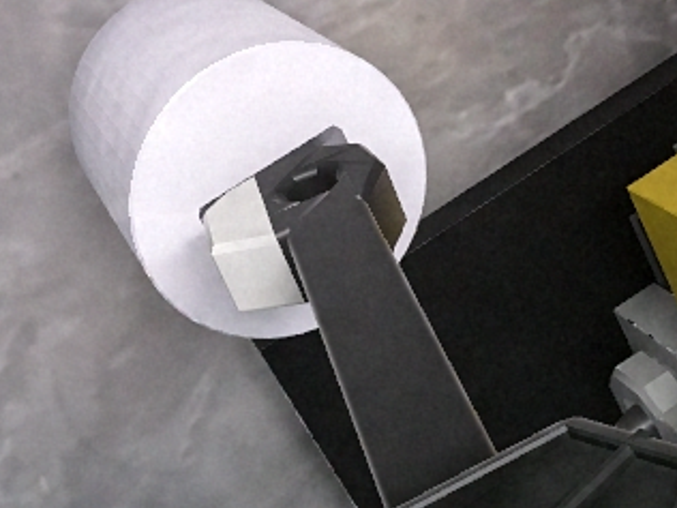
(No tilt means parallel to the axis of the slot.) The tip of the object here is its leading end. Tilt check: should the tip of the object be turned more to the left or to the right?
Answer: left
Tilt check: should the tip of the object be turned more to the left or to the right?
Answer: left
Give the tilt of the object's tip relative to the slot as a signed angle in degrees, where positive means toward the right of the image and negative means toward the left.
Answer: +9°
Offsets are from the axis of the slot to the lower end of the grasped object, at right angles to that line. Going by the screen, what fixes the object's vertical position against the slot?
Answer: Bring it lower
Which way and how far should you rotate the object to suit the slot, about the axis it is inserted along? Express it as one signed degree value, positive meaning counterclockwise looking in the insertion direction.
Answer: +5°
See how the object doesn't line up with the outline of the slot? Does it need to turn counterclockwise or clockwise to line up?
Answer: counterclockwise
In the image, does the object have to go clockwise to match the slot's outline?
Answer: No.
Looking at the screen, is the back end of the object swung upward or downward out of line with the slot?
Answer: downward
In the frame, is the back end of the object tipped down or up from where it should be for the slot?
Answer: down
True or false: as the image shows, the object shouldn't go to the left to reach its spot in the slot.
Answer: True
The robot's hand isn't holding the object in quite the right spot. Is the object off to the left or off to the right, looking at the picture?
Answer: It's off to the left.
